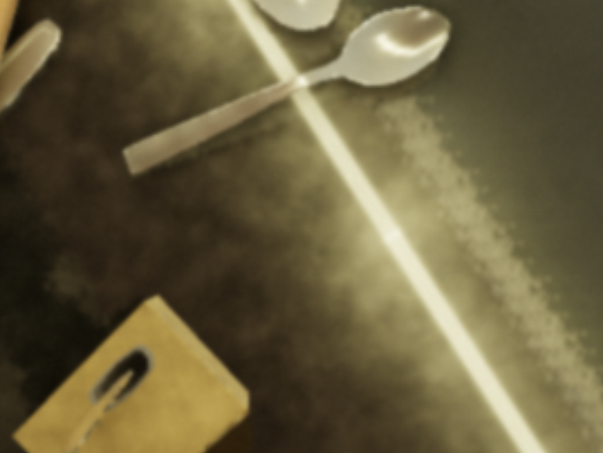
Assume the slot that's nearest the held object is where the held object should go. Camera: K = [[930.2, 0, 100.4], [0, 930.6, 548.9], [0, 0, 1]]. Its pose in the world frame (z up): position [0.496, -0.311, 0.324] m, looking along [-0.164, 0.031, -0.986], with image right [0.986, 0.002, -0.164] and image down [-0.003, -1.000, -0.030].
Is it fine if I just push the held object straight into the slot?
Not yet. Tilt the held object's tail end 9° toward the top of the picture, pivoting on its leading end. Then slide it straight in.
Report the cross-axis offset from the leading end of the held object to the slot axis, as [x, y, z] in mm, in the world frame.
[0.1, 0.3, 0.1]
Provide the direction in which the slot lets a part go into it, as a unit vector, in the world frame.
[0.00, 0.33, -0.94]
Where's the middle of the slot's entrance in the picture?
(122, 378)
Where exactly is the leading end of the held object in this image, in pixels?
(121, 380)
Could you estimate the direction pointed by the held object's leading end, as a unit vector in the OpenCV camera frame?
[0.18, -0.45, 0.87]
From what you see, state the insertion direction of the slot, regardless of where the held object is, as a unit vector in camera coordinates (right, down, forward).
[0.16, -0.30, 0.94]
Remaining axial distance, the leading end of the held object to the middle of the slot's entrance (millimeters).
Unclear from nearly end-on: probably 0 to 15 mm. A look from the side would settle it.
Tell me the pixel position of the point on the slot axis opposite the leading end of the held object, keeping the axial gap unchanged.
(121, 379)
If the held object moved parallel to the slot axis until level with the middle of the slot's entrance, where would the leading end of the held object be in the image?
(121, 379)
